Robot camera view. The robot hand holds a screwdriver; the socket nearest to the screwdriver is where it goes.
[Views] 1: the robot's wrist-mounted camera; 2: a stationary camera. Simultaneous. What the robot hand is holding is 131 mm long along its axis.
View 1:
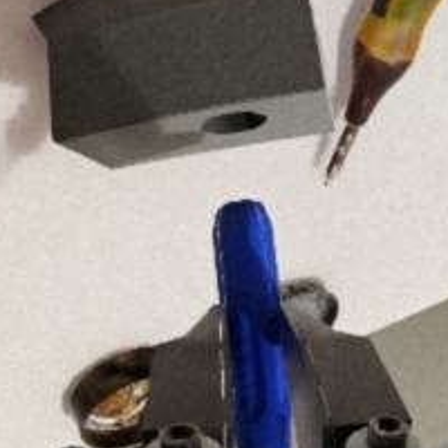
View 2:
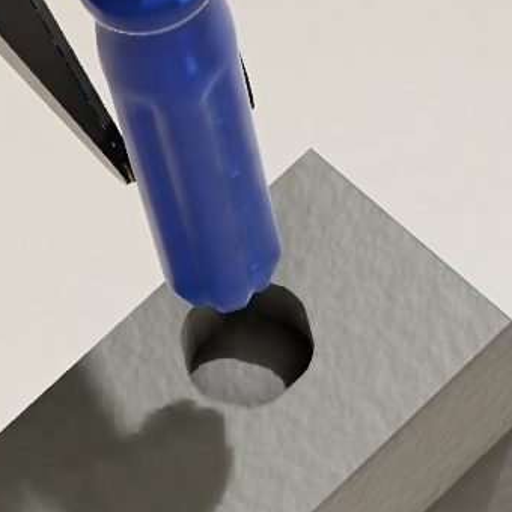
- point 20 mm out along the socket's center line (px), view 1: (243, 204)
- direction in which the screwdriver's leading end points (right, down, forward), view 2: [0.10, 0.50, 0.86]
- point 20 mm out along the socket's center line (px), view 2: (230, 265)
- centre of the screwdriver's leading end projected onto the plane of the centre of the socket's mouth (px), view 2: (242, 347)
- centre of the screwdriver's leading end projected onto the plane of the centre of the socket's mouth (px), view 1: (230, 124)
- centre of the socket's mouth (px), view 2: (246, 341)
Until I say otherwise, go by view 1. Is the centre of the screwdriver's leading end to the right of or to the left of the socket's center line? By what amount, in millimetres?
1 mm left
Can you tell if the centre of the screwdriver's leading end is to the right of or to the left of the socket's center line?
left
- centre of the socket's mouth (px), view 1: (233, 123)
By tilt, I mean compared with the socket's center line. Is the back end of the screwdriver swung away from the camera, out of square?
No
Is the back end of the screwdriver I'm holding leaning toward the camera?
Yes.
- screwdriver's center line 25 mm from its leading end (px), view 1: (251, 309)
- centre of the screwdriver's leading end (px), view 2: (226, 272)
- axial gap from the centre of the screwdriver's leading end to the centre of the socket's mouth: 20 mm
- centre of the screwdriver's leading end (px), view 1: (239, 203)
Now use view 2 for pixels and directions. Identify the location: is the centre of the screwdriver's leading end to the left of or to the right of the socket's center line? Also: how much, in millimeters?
1 mm left
